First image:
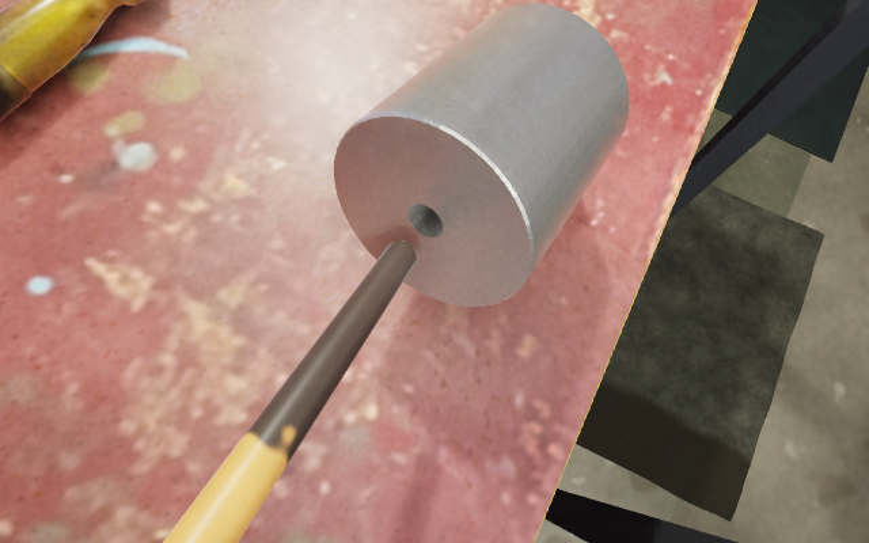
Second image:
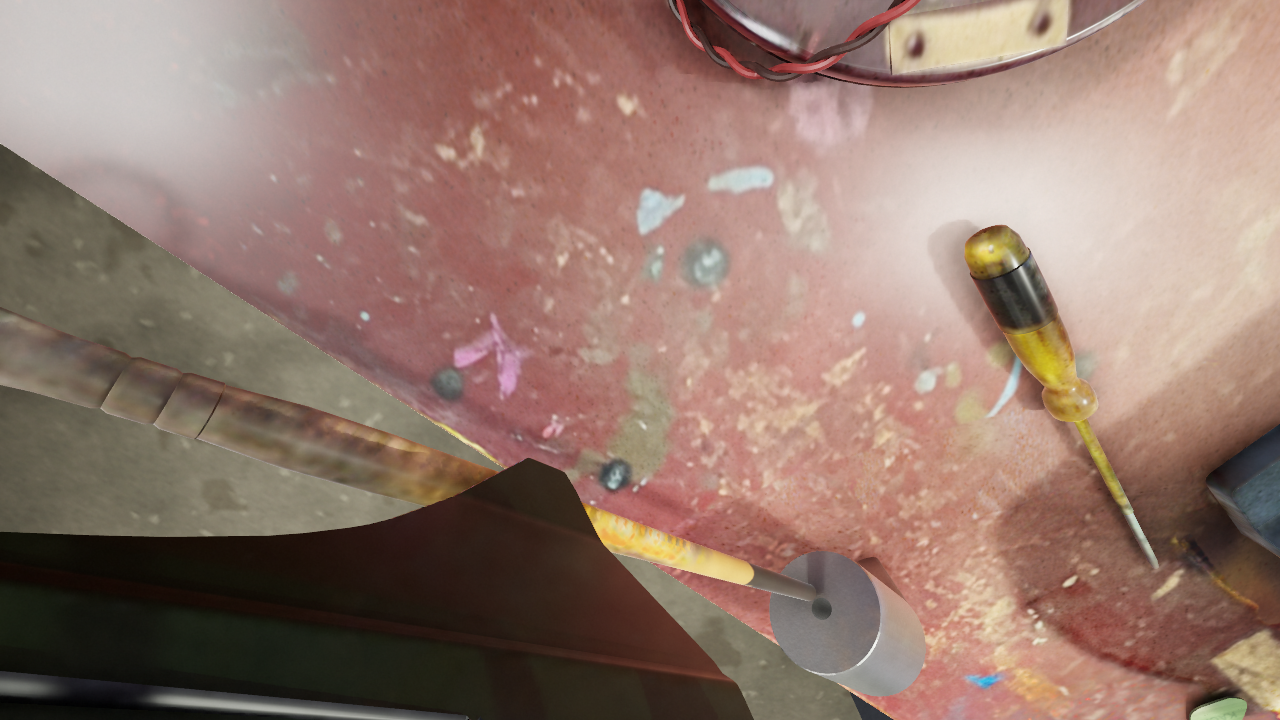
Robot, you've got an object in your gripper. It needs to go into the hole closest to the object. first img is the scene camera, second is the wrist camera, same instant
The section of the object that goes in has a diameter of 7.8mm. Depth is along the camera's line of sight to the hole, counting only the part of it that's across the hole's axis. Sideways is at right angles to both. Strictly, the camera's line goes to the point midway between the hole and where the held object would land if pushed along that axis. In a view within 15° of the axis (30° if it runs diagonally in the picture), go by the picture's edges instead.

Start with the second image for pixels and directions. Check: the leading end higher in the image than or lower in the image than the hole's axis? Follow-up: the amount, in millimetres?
Higher, 3 mm

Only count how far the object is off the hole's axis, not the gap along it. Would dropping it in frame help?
Yes

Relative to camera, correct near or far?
Near

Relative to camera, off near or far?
Far

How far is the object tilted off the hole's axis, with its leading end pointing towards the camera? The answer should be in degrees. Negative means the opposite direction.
0

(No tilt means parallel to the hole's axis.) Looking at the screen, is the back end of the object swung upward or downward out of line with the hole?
downward

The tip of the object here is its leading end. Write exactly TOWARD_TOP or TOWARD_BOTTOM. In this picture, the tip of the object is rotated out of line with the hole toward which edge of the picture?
TOWARD_TOP

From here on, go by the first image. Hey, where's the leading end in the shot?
(406, 247)

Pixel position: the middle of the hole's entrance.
(425, 221)

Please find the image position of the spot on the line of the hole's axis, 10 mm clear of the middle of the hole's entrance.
(399, 249)

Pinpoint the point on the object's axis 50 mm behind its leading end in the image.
(268, 443)

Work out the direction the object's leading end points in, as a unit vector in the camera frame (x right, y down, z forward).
[0.41, -0.65, 0.64]

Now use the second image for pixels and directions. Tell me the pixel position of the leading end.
(811, 593)

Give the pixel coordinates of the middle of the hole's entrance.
(821, 608)

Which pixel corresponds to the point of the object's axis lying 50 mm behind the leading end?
(746, 573)

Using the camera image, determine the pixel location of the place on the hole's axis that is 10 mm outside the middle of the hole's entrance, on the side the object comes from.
(811, 602)

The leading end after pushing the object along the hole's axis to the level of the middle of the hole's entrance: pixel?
(815, 595)

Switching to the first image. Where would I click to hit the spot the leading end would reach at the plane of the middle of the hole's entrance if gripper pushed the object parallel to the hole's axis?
(417, 235)
